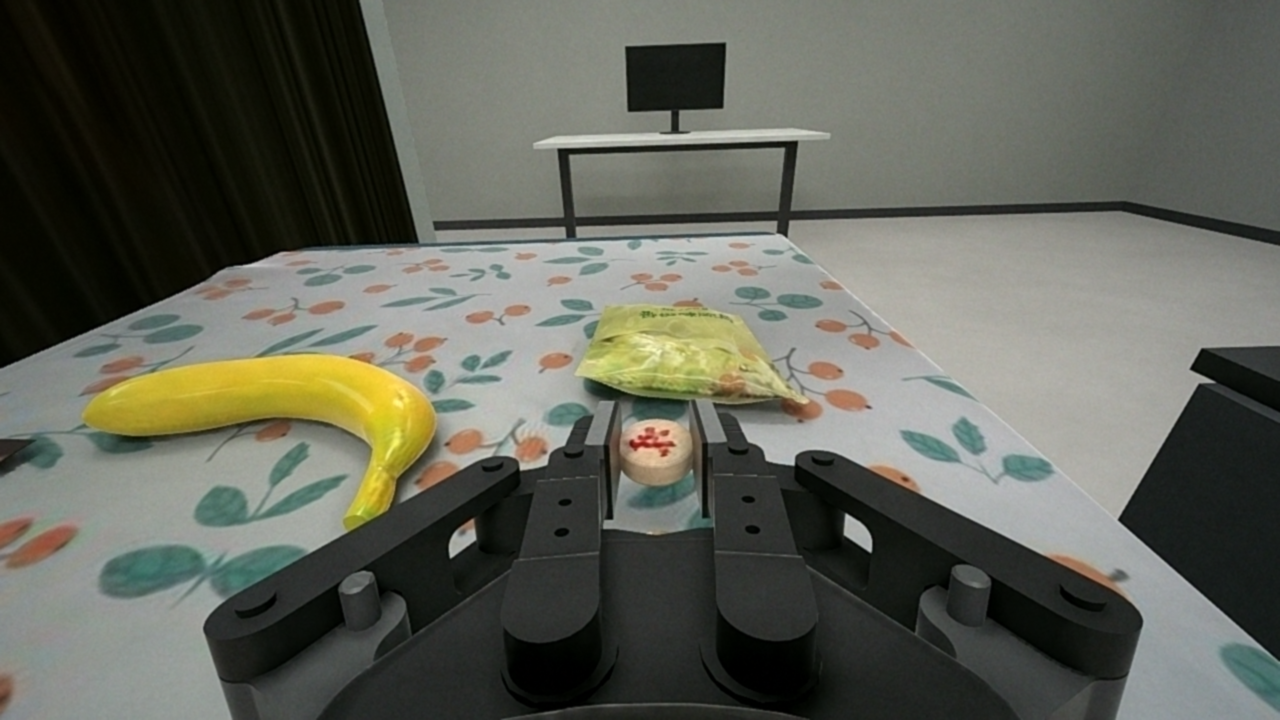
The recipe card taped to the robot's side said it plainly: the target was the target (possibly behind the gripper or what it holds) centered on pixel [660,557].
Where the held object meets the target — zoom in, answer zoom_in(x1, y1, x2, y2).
zoom_in(570, 370, 810, 610)
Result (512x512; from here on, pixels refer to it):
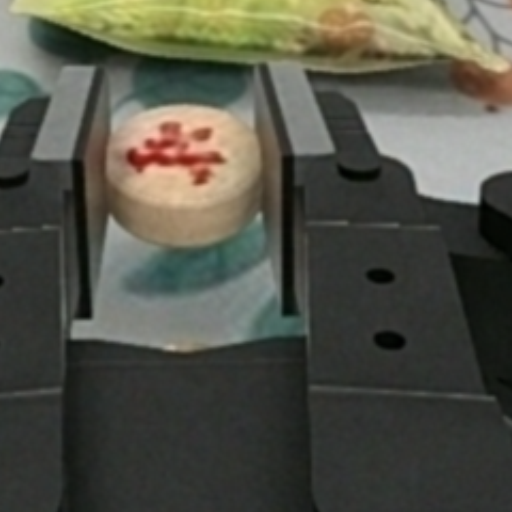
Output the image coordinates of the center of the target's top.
(193, 400)
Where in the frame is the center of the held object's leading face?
(184, 197)
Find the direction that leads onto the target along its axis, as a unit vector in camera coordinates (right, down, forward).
[0.03, 0.88, 0.47]
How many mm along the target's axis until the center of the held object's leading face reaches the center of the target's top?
28 mm
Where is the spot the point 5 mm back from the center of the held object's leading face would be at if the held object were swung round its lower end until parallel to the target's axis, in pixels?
(184, 171)
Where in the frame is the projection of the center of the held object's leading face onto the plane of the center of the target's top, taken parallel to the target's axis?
(187, 328)
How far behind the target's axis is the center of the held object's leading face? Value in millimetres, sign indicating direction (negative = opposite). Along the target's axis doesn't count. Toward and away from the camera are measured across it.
+15
